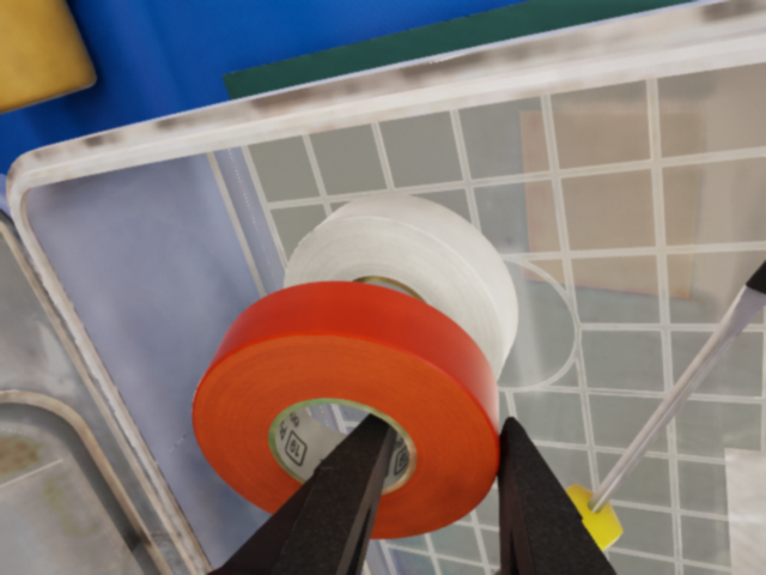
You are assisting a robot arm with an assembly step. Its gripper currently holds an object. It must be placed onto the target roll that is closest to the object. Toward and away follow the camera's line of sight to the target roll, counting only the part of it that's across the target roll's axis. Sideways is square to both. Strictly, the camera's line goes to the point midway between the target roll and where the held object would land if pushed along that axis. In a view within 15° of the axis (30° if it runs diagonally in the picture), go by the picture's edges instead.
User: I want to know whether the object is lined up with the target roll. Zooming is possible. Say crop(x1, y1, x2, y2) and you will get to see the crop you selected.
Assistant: crop(160, 110, 620, 570)
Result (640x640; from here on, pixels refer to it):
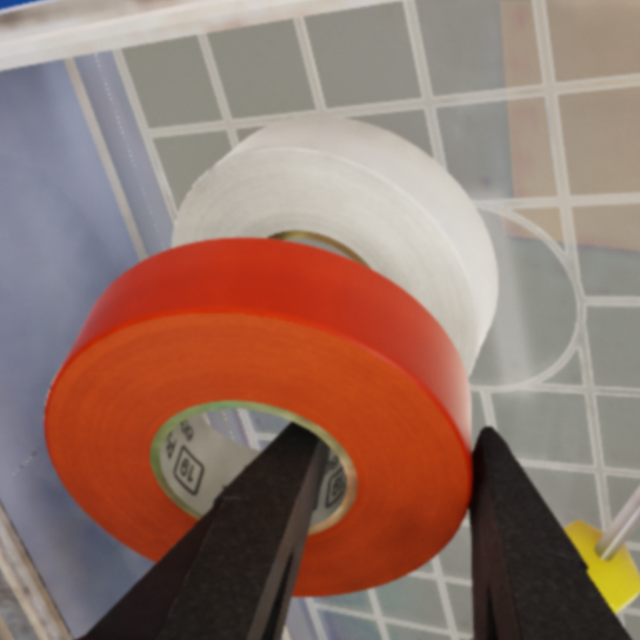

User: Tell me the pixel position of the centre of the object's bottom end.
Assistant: [271, 396]

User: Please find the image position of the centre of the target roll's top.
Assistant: [313, 302]

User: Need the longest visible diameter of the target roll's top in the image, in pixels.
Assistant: 337

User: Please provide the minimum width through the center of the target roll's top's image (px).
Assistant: 252

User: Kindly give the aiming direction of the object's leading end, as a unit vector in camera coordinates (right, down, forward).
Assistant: [0.14, -0.58, 0.80]

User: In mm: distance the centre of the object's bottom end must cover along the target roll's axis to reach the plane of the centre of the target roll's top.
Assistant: 30.3 mm

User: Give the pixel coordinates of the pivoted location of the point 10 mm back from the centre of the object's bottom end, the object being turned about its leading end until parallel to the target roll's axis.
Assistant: [247, 430]

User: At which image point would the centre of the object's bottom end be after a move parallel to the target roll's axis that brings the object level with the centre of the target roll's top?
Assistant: [332, 309]

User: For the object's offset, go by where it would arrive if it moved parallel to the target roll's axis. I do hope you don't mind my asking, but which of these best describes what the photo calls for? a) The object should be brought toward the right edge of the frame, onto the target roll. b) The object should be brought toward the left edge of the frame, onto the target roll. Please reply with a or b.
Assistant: b

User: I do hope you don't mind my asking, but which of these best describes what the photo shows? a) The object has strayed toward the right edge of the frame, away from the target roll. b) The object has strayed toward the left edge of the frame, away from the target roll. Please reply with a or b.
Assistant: a

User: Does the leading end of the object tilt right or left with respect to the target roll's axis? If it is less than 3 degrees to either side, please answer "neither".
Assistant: Left

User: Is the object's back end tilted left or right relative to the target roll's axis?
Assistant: Right
